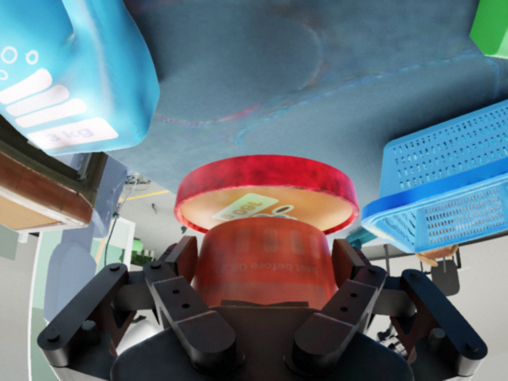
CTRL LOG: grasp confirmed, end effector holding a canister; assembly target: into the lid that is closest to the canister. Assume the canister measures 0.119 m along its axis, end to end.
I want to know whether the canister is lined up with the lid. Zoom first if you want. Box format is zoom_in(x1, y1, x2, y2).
zoom_in(140, 50, 450, 360)
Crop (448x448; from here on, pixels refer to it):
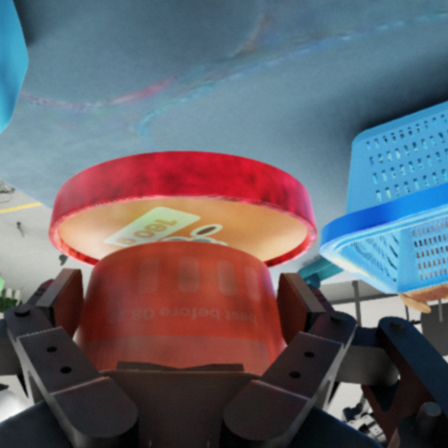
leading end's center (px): [180, 282]
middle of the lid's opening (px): [182, 251]
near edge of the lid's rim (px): [183, 198]
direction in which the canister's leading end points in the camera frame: [0.03, -0.82, 0.57]
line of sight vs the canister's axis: 67 degrees
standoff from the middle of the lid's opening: 10.6 mm
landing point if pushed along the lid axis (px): [181, 260]

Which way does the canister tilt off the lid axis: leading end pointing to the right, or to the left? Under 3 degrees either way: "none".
none

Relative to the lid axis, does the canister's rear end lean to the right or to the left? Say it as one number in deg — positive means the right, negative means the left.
0

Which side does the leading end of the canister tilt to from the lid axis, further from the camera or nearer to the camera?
further

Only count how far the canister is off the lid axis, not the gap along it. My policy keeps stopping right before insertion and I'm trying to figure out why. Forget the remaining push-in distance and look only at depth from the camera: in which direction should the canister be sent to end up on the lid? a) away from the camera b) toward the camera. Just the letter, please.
b

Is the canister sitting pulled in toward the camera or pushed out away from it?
Pushed out away from the camera, 15.6 mm.
